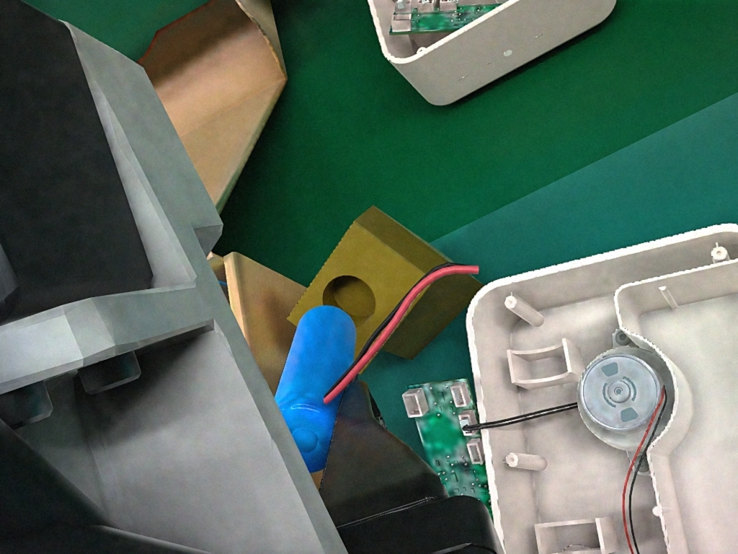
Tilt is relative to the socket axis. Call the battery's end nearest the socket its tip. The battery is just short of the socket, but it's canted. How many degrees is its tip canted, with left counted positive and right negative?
+14°
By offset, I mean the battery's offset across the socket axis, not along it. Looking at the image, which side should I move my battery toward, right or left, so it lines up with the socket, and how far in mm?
Left, 1.6 mm
